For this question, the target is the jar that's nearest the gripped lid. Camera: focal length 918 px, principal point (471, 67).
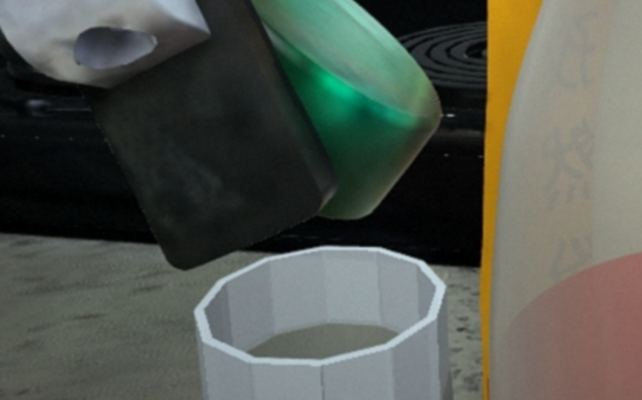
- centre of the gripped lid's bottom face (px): (260, 117)
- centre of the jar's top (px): (322, 298)
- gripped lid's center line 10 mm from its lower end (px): (300, 65)
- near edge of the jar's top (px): (331, 363)
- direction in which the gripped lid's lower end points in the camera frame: [-0.62, 0.76, 0.19]
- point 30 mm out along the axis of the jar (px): (307, 103)
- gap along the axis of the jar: 27.2 mm
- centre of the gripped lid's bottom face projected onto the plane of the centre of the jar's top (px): (275, 289)
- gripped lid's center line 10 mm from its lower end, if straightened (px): (254, 50)

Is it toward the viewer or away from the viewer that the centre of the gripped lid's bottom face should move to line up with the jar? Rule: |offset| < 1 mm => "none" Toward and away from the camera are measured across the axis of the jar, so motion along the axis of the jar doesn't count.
toward

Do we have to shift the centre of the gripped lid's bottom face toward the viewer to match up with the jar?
yes

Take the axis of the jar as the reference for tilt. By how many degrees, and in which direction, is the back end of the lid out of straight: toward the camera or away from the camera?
11°, toward the camera

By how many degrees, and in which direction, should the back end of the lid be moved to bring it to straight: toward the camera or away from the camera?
11°, away from the camera

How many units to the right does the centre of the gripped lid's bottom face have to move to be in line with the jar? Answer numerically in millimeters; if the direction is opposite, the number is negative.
6.8

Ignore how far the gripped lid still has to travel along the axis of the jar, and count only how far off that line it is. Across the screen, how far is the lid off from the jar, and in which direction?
6.8 mm to the left

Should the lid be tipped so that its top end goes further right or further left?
left
